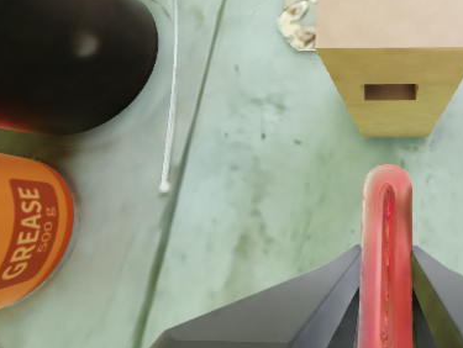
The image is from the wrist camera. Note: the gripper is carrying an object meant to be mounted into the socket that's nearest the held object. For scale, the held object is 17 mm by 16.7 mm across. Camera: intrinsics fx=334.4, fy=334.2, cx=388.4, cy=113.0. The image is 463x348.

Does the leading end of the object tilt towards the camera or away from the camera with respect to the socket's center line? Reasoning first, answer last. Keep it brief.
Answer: If it were straight, the object would be seen about 85° from end-on
It's seen about 79° from end-on
Its tail end leans 85 - 79 = 6° towards the camera, so its leading end points away from the camera
Answer: away

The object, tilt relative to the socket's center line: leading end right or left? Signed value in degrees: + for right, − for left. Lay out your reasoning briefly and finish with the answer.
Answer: Leading end at (389, 168)
50 mm back along its center line: (386, 323)
If it were straight, that would be at (389, 318)
The difference has a component of 2.9 px left
At about 3.06 px/mm, that's 2.9 / 3.06 = 0.9 mm
Its tail end leans asin(0.9 / 50) = 1° that way, so its leading end points right
Answer: +1

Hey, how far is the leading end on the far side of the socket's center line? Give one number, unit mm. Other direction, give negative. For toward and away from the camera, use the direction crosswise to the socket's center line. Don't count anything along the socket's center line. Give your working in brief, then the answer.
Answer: Leading end at (389, 168), socket at (389, 92)
Gap along the axis ≈ 29.7 mm
Pushed straight in, it lands at (389, 91)
Its miss has a component of 1.2 px towards the camera
Scale that way ≈ 0.76 px/mm
Offset = 1.2 / 0.76 = 1.6 mm
Answer: -1.6
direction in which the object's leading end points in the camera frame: [0.02, -0.94, 0.35]
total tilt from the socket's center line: 6 degrees
